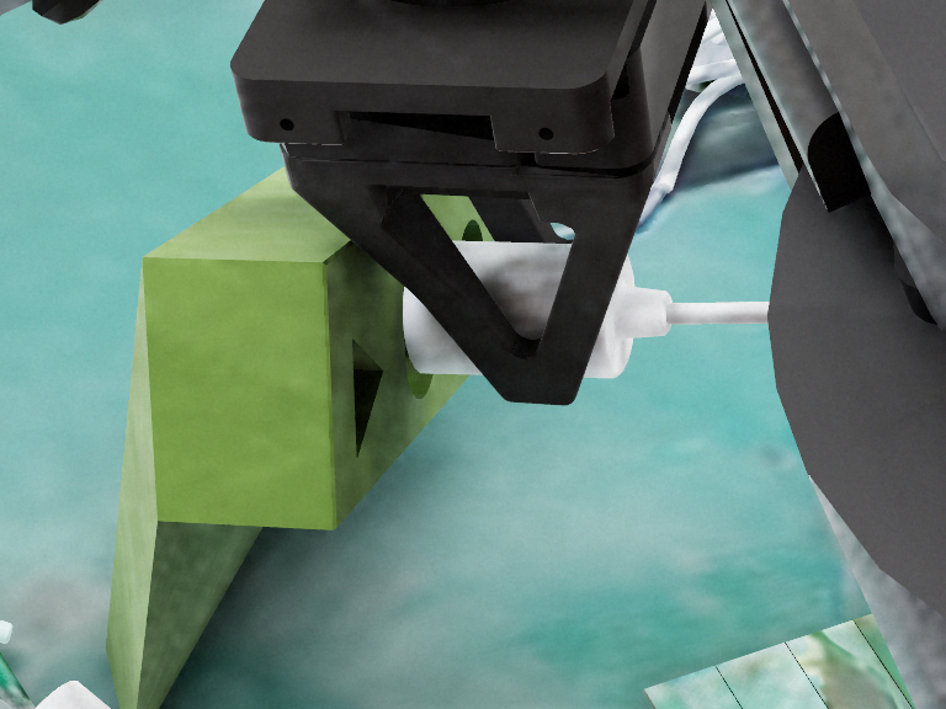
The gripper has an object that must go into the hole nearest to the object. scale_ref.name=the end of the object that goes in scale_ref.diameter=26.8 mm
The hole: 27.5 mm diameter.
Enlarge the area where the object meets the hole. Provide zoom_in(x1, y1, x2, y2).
zoom_in(330, 40, 920, 630)
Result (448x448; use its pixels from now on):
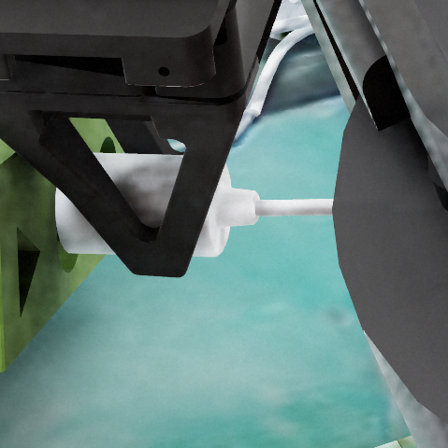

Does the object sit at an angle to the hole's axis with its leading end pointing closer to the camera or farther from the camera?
farther

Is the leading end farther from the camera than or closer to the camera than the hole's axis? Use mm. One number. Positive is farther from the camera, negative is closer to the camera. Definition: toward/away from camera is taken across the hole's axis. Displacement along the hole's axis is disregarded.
-7.0

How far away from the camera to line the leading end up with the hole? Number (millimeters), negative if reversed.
7.0
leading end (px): (71, 202)
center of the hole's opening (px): (69, 221)
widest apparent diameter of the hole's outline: 103 px
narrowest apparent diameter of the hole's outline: 25 px
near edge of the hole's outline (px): (56, 221)
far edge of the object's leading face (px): (87, 203)
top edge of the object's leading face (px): (72, 151)
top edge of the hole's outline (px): (71, 170)
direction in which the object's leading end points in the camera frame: [-0.95, -0.03, 0.30]
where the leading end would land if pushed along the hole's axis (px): (63, 202)
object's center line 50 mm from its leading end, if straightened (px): (258, 208)
